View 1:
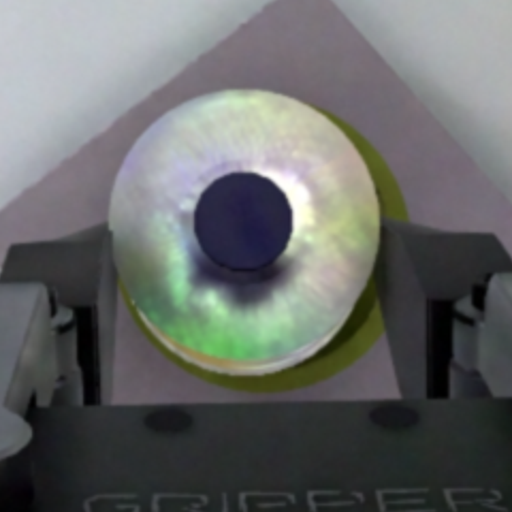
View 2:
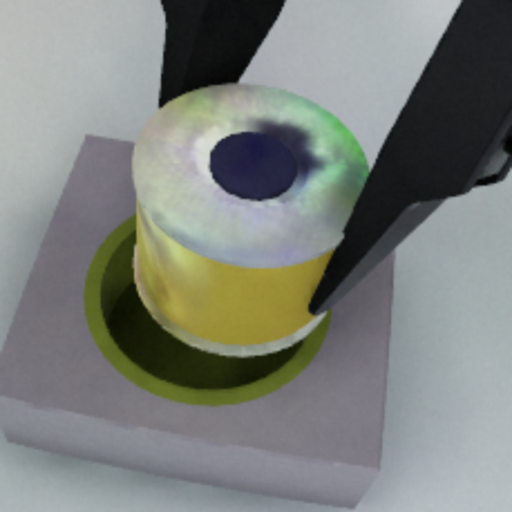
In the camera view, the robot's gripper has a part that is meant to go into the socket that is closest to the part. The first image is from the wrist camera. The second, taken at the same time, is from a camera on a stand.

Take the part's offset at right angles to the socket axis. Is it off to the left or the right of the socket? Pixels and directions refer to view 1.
left

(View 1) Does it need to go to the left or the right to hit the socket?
right

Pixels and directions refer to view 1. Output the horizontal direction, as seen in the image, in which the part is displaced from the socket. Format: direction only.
left

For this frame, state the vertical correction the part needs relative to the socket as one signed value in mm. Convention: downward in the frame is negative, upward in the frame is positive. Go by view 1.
+3.5 mm

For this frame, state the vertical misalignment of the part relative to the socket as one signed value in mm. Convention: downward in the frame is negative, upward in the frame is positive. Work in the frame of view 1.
-3.5 mm
